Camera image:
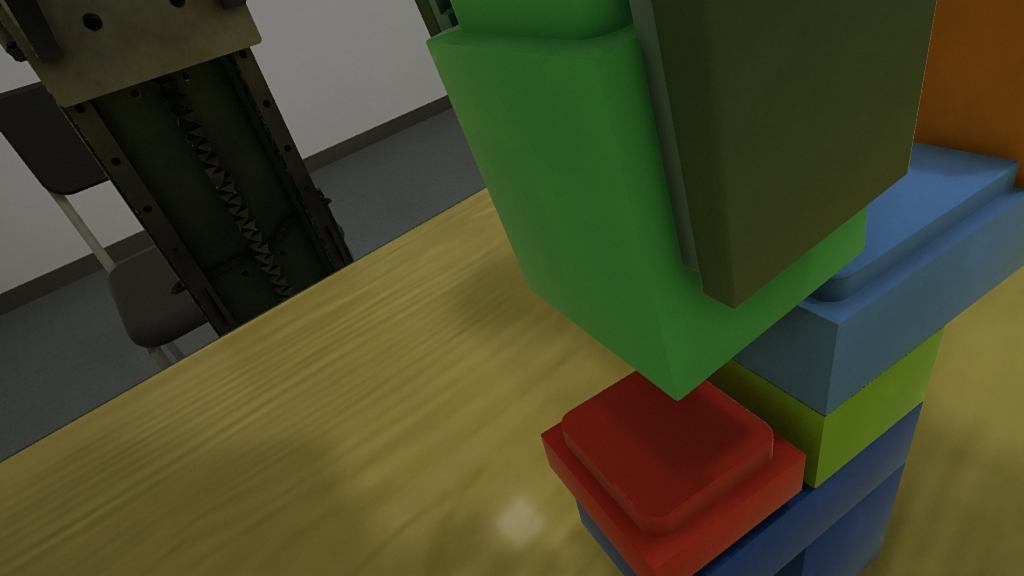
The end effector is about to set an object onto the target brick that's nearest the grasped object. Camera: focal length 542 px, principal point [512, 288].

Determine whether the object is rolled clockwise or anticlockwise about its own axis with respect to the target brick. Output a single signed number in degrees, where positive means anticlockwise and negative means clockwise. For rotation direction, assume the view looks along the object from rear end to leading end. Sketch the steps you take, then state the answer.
Across its leading end, its midline runs from [590, 336] to [757, 213]
Matched to the target brick, that would run from [588, 335] to [759, 214]
So it's rolled about 1° anticlockwise
So: 1

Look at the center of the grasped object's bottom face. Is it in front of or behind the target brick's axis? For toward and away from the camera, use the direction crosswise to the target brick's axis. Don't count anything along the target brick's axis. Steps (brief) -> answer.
Leading end at [678, 271], target brick at [660, 425]
Gap along the axis ≈ 30.3 mm
Pushed straight on, it lands at [686, 416]
Its miss has a component of 8.9 px away from the viewer
Scale that way ≈ 4.59 px/mm
Offset = 8.9 / 4.59 = 1.9 mm
So: behind

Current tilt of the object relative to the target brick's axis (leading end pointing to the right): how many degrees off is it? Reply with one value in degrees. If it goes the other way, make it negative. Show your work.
Leading end at [678, 271]
30 mm back along its center line: [636, 62]
If it were straight, that would be at [664, 48]
The difference has a component of 29.6 px to the left
At about 9.59 px/mm, that's 29.6 / 9.59 = 3.1 mm
Its rear end leans asin(3.1 / 30) = 6° that way, so its leading end points to the right
So: 6

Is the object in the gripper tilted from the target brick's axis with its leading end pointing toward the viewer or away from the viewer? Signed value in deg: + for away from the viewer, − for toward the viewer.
5

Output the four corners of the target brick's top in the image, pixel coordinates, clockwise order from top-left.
[552, 418], [666, 349], [785, 433], [652, 530]

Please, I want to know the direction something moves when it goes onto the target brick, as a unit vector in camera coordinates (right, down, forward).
[0.22, 0.80, 0.56]

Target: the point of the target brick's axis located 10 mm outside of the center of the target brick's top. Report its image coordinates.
[656, 384]

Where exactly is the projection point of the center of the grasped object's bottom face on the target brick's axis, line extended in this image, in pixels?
[646, 282]
